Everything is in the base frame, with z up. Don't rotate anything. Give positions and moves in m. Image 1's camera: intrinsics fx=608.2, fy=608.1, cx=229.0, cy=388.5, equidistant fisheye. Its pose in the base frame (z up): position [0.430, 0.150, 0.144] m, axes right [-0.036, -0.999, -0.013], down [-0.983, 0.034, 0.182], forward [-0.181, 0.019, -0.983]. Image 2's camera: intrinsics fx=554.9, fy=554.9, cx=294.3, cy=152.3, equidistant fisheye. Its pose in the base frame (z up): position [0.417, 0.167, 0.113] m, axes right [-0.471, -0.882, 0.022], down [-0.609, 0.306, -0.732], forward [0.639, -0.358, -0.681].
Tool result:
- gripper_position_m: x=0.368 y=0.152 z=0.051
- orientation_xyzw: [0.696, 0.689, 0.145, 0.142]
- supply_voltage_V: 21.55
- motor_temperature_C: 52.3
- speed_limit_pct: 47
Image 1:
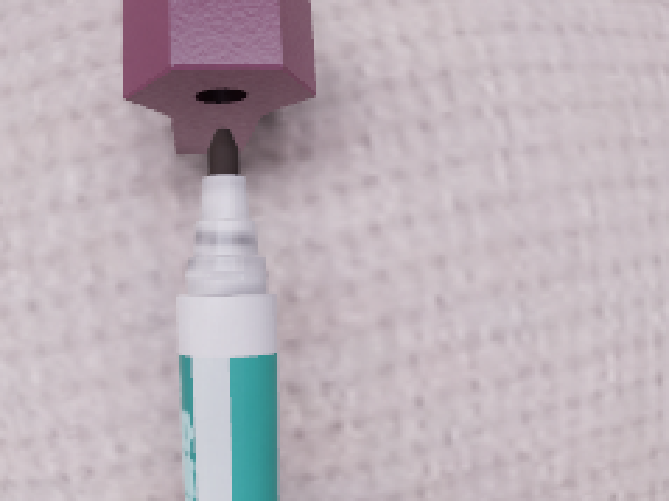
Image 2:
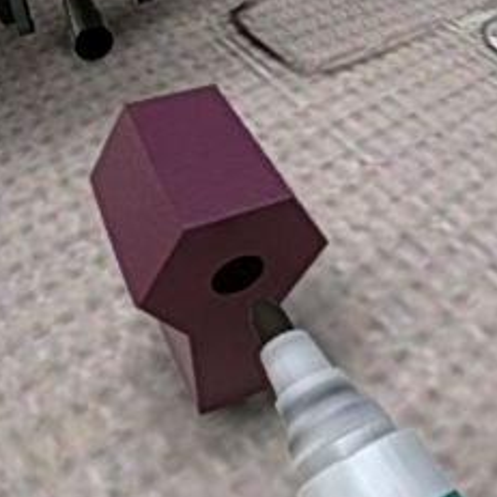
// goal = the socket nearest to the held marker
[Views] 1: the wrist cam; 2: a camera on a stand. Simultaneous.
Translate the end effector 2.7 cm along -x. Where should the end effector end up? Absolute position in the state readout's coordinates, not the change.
x=0.341 y=0.152 z=0.051
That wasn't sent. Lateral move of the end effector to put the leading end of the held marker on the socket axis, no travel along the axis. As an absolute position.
x=0.368 y=0.152 z=0.049
